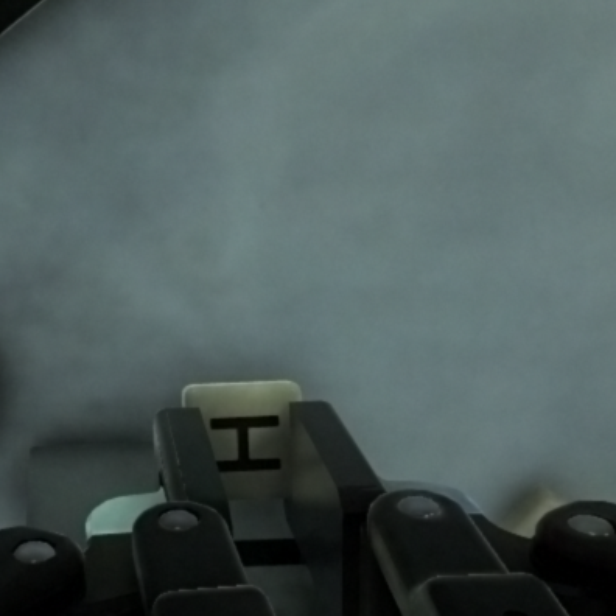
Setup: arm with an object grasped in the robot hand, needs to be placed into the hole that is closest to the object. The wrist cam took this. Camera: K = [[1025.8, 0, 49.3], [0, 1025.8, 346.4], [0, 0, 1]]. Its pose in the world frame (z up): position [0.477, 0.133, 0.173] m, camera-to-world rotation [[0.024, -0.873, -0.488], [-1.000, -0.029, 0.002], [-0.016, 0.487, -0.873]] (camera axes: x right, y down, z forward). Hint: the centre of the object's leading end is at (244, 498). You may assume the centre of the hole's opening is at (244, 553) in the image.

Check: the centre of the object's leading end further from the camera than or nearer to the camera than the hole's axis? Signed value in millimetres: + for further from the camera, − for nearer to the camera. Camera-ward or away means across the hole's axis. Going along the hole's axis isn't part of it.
-0.2
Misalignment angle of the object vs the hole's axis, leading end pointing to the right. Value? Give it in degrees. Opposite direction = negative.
4
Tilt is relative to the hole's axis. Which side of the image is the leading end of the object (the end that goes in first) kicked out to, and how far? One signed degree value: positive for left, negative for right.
-4°
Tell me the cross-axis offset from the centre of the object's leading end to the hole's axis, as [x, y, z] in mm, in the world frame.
[0.0, -0.3, -0.2]
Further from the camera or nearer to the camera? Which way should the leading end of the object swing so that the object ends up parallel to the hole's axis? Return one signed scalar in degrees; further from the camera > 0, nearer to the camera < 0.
26
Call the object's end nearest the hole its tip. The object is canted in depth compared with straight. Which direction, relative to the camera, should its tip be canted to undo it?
Away from the camera
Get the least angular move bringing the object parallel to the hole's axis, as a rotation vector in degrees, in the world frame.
[2, -27, 0]
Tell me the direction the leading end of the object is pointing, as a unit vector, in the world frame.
[-0.89, -0.07, 0.45]
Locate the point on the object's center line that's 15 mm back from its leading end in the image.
(241, 408)
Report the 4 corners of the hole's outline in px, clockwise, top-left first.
(182, 543), (301, 538), (308, 563), (186, 568)
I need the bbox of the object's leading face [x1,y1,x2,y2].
[185, 493, 305, 503]
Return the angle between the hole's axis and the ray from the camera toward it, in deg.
50°
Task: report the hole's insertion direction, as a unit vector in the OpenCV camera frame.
[0.06, 0.87, 0.49]
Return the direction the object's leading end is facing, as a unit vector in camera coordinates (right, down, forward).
[0.04, 1.00, 0.04]
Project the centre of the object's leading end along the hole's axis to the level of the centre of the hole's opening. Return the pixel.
(242, 553)
